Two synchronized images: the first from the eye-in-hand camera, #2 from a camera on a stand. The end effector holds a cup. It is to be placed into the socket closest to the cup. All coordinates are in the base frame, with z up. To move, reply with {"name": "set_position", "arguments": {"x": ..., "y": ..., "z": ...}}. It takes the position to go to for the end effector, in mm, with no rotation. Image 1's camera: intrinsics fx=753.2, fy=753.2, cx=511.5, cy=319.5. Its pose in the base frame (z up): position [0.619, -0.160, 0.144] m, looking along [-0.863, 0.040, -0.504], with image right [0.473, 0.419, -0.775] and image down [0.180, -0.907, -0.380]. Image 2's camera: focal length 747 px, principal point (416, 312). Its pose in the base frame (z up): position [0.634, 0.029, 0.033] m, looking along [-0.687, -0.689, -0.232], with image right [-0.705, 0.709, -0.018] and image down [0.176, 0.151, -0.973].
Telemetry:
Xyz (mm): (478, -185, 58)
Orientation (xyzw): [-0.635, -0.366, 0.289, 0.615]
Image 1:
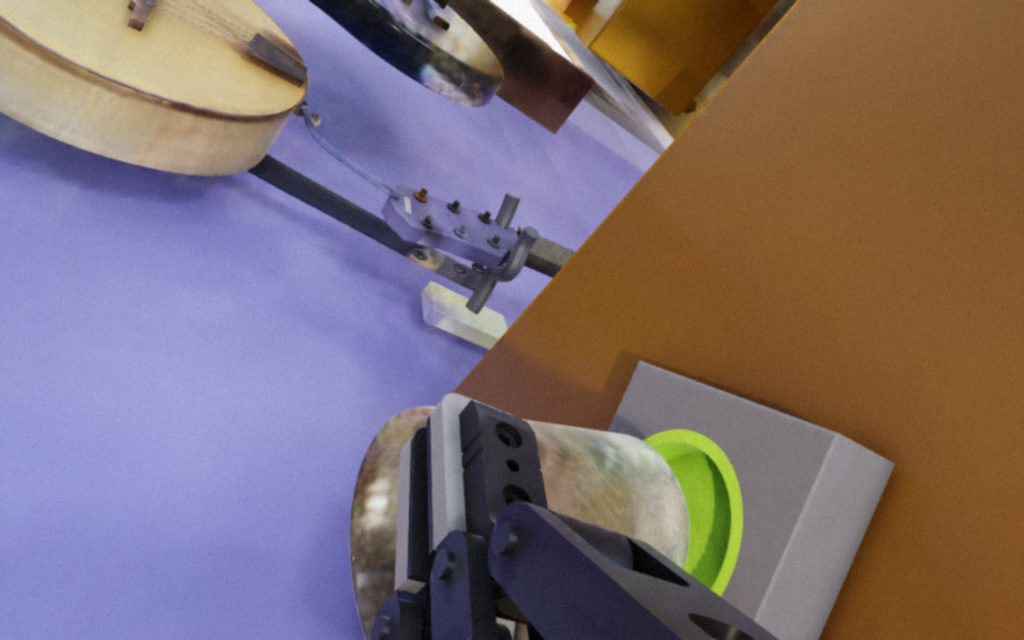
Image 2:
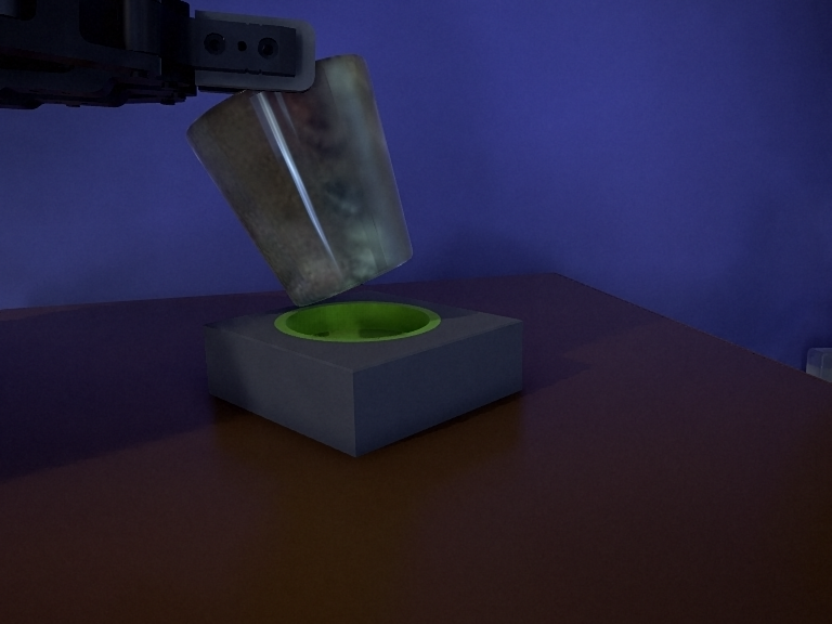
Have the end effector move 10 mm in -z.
{"name": "set_position", "arguments": {"x": 478, "y": -185, "z": 48}}
